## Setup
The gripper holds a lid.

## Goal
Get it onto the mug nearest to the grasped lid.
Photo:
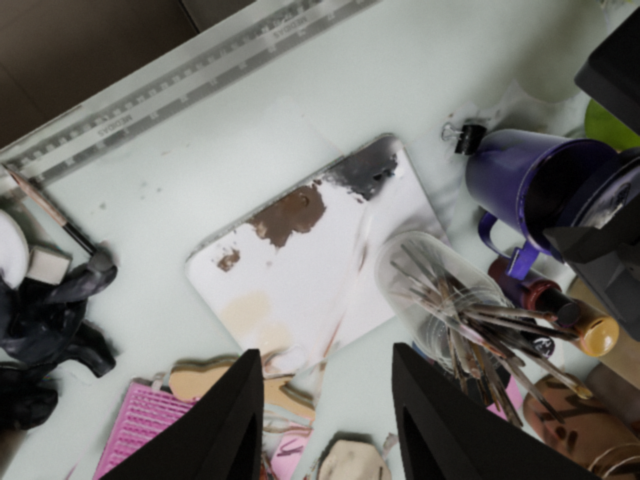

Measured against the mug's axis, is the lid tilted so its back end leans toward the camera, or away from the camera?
away

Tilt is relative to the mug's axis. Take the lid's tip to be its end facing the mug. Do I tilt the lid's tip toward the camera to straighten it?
No.

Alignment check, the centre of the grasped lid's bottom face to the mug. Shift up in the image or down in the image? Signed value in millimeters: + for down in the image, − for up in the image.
0.6
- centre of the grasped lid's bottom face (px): [600, 207]
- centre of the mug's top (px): [575, 200]
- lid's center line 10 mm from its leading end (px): [614, 215]
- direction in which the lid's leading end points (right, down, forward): [-0.49, -0.56, 0.67]
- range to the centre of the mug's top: 37.8 cm
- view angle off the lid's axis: 69 deg
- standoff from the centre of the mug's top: 23.9 mm
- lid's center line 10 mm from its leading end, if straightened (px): [612, 210]
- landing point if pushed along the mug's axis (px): [575, 199]
